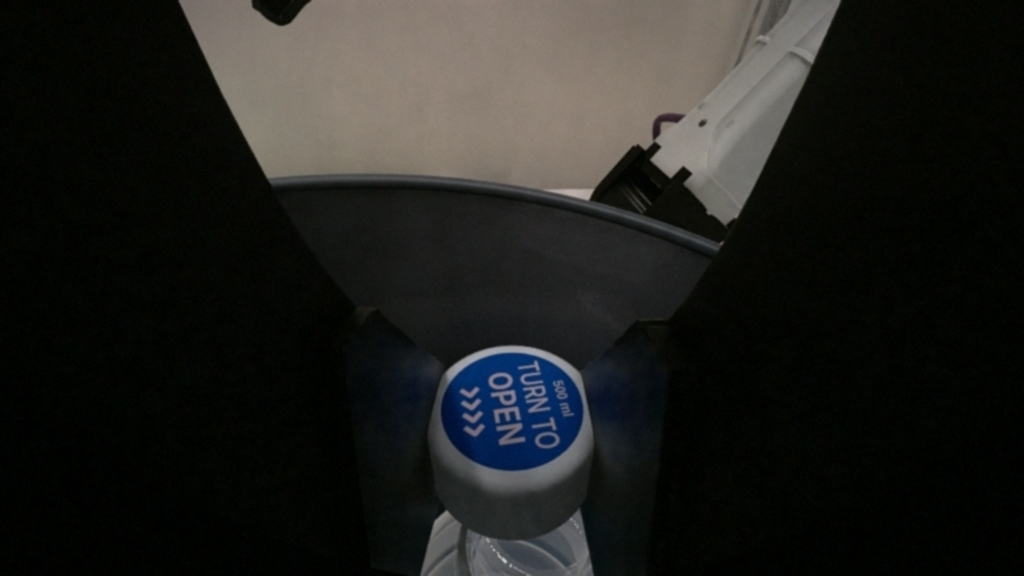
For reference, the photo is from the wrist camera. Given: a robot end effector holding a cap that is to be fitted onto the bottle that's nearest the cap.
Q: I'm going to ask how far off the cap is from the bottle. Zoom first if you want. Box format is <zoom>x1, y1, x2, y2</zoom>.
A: <zoom>360, 286, 650, 576</zoom>
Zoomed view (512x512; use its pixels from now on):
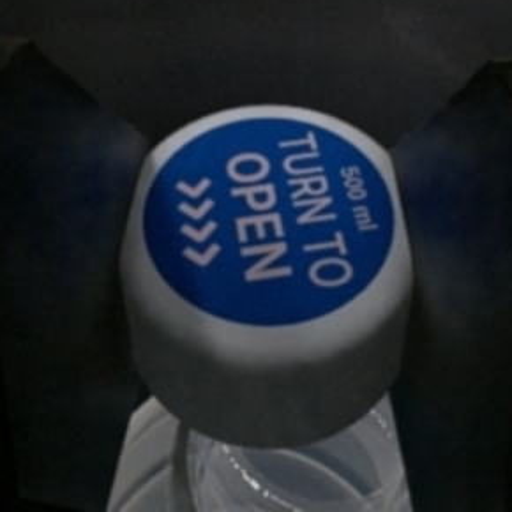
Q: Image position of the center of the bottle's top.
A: (323, 390)
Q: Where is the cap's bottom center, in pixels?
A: (268, 302)
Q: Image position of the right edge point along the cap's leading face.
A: (410, 332)
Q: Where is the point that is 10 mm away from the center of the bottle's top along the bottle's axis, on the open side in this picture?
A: (336, 341)
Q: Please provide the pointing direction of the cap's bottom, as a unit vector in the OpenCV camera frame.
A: [0.00, 0.78, 0.63]
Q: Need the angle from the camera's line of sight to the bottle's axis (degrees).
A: 28
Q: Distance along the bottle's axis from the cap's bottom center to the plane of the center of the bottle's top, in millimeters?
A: 4.5 mm
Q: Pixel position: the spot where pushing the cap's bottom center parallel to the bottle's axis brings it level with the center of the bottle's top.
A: (265, 324)
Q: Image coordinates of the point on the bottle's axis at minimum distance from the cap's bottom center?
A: (328, 368)
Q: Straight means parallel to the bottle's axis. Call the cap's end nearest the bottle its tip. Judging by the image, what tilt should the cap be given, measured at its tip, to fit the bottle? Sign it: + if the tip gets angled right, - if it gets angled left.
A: -5°
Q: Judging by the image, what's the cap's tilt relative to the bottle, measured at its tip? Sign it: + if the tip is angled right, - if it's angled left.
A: 5°
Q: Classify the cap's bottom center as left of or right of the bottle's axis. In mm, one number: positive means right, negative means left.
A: -7.7
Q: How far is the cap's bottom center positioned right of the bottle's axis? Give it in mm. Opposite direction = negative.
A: -7.7
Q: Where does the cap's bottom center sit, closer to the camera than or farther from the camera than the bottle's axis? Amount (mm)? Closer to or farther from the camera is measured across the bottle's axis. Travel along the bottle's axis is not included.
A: 5.7 mm farther
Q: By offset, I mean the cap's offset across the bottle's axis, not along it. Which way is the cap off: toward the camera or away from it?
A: Away from the camera, 5.7 mm.
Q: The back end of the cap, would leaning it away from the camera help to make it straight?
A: Yes
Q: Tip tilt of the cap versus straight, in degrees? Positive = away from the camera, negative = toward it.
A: +2°
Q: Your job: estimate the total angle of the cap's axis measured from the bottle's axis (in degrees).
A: 5
